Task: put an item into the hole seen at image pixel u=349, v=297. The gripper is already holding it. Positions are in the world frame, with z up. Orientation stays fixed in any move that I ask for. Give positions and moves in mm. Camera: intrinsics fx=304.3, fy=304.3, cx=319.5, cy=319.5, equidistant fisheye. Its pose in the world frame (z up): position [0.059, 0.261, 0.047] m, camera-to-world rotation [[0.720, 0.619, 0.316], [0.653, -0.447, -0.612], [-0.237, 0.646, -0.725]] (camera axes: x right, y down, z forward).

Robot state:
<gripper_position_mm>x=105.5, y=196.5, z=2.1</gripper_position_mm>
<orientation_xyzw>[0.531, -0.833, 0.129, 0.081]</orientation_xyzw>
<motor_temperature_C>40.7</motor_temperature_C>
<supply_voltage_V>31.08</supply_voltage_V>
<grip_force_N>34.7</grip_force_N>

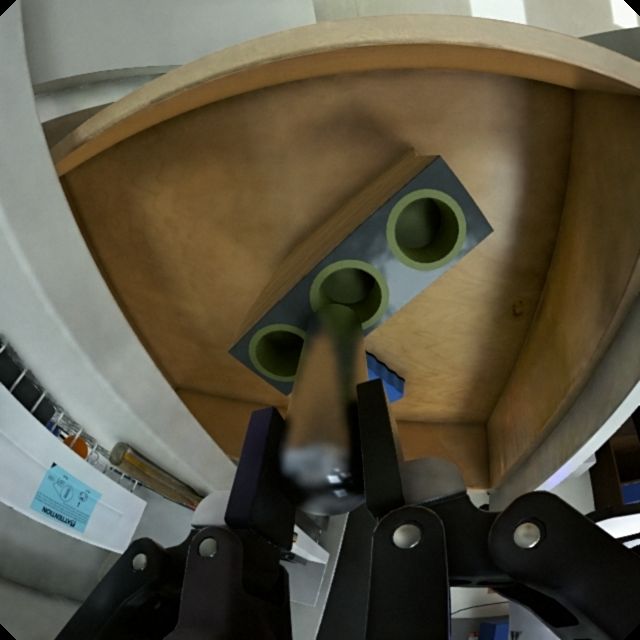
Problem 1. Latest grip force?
34.7 N
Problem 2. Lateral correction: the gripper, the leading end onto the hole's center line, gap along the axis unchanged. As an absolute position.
x=99.5, y=211.3, z=-2.4
